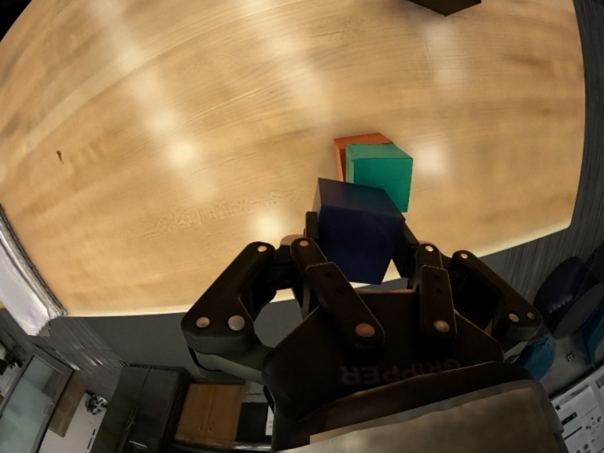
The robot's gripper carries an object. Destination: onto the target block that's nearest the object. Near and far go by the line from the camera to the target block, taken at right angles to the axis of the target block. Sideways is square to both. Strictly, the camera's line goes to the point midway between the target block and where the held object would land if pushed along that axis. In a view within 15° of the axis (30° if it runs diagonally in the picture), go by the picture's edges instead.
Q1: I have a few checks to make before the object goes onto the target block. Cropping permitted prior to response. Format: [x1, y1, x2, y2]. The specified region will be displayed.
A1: [240, 100, 500, 360]
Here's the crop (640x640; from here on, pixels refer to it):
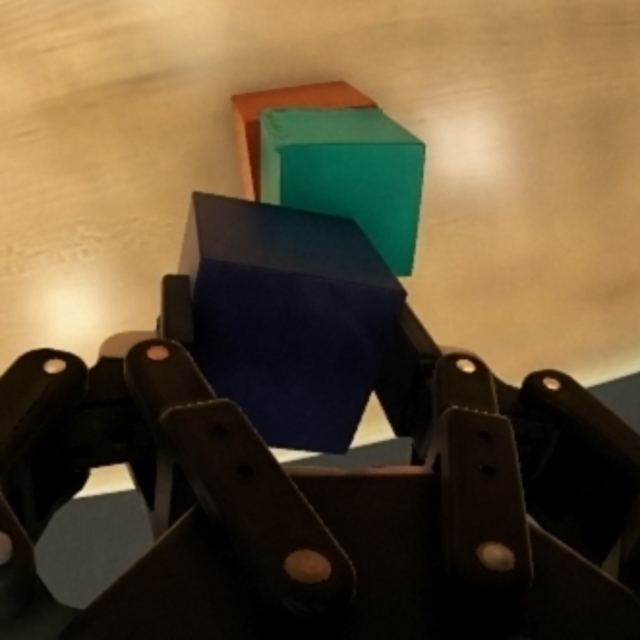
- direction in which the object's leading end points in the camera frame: [0.02, -0.47, 0.88]
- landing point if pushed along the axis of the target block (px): [257, 276]
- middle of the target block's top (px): [349, 214]
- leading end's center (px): [257, 279]

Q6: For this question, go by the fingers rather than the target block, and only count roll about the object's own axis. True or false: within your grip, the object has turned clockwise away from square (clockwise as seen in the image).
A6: True

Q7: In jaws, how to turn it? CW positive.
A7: -6°

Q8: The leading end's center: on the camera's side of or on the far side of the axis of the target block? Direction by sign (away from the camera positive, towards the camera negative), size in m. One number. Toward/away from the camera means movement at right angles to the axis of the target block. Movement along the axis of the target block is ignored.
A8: 0.0066

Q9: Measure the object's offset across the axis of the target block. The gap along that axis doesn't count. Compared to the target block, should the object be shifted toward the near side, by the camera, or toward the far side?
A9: Toward the near side, 6.6 mm.
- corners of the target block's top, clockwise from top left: [274, 143], [427, 142], [413, 278], [273, 283]

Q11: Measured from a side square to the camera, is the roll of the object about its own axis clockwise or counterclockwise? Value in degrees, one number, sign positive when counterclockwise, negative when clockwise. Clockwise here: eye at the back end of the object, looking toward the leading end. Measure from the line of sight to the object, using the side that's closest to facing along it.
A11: -27

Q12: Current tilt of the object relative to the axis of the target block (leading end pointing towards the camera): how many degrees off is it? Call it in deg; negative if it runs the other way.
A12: -1

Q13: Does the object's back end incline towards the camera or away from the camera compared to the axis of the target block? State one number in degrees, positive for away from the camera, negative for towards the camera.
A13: -1

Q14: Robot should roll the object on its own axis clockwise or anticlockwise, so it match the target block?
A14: anticlockwise

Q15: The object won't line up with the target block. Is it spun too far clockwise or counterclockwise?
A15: It's spun 12° too far clockwise.
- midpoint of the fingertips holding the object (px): [276, 308]
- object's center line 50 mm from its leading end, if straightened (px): [281, 373]
